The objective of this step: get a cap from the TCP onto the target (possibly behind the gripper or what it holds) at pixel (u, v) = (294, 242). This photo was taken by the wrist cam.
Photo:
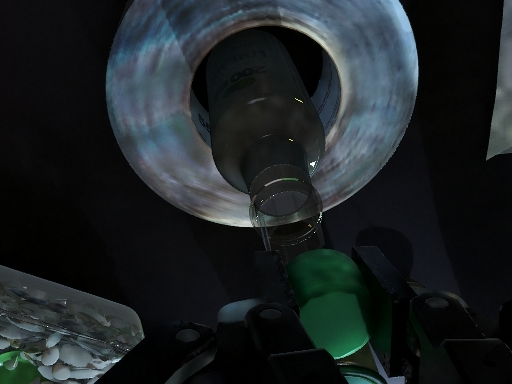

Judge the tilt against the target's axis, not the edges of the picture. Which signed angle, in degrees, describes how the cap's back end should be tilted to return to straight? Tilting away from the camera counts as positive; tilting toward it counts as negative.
+5°

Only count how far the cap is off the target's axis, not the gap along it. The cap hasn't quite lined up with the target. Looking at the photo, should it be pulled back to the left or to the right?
It should be pulled back to the left.

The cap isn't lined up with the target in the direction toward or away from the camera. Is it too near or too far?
Too far

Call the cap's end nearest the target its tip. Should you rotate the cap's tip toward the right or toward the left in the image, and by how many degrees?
Toward the right, 2°
